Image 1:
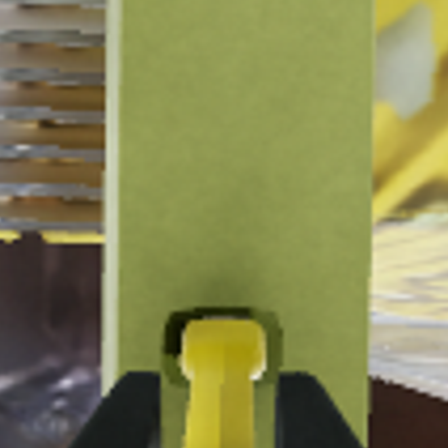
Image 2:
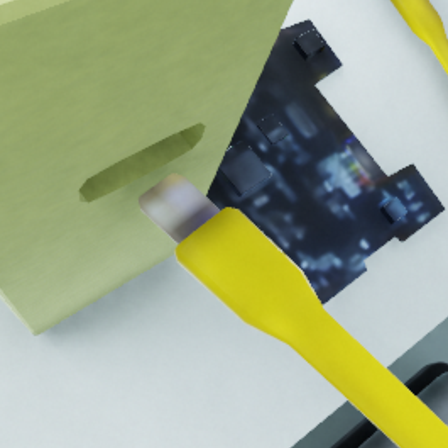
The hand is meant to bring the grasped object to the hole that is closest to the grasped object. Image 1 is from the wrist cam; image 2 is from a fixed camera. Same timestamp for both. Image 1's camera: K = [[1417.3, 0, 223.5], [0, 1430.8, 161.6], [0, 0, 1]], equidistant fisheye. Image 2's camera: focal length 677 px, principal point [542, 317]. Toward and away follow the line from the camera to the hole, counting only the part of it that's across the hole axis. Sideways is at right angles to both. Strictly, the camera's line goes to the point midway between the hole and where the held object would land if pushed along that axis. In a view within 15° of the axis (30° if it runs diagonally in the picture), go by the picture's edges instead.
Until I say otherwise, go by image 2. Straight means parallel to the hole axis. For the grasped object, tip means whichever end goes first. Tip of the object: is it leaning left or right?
Left.

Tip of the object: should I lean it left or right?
Right.

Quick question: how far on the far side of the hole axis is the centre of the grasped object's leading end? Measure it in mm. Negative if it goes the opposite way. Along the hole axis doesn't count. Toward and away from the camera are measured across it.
3.4

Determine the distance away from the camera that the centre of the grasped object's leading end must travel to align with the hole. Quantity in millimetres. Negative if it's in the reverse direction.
-3.4
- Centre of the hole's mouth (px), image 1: [222, 348]
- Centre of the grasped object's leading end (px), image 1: [224, 323]
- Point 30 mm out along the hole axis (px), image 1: [256, 388]
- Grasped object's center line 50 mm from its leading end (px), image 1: [219, 444]
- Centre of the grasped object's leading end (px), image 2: [156, 186]
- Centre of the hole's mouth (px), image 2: [144, 162]
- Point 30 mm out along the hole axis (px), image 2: [309, 367]
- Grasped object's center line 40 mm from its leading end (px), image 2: [397, 411]
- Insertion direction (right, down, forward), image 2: [-0.55, -0.80, -0.23]
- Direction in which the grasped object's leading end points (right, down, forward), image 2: [-0.68, -0.70, -0.21]
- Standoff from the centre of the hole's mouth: 2.1 mm
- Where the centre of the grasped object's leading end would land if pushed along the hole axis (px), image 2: [143, 171]
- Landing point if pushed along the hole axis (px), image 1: [222, 321]
